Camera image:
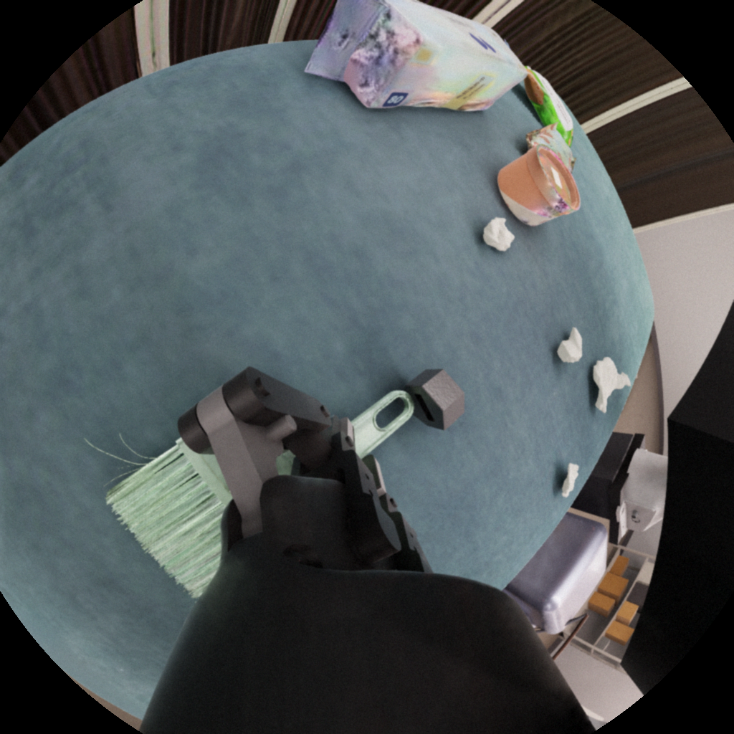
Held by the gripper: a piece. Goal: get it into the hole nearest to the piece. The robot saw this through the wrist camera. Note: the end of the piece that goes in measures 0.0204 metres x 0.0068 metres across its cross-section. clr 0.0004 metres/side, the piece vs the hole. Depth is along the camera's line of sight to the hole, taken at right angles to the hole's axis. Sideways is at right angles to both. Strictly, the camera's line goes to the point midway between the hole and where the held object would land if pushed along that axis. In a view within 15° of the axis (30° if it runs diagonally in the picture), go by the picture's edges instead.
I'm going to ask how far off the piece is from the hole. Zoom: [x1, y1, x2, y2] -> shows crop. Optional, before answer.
[340, 340, 470, 470]
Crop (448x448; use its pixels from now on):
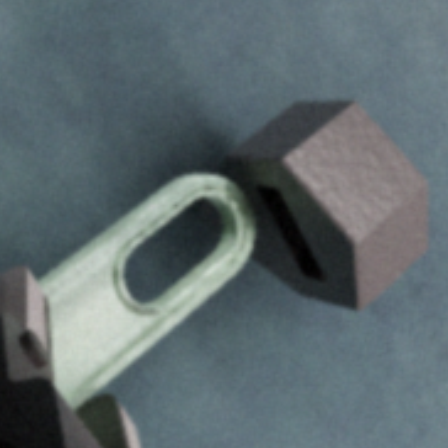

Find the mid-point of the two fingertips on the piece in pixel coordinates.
(26, 390)

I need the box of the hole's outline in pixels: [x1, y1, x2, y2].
[255, 184, 327, 282]

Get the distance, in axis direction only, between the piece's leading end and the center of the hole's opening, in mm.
1.6 mm

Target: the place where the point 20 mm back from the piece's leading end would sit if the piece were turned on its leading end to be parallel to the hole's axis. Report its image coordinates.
(159, 259)

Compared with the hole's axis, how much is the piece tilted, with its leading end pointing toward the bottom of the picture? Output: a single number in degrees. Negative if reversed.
-1

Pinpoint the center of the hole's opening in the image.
(291, 233)

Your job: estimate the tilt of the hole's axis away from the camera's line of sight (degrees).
66°

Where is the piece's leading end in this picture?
(240, 197)

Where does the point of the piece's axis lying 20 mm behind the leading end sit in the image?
(161, 261)

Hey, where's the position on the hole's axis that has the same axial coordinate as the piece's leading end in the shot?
(285, 238)

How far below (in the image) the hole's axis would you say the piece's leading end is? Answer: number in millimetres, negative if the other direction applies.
-11.2

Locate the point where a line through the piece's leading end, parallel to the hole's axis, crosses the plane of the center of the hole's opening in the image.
(246, 192)

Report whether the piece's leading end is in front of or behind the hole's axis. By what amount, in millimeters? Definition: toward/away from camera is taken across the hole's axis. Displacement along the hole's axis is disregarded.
Behind, 4.5 mm

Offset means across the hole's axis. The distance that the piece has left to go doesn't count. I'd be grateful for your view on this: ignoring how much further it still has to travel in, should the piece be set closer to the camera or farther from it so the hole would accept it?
closer

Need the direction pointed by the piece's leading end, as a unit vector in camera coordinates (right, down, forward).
[0.76, -0.54, 0.36]
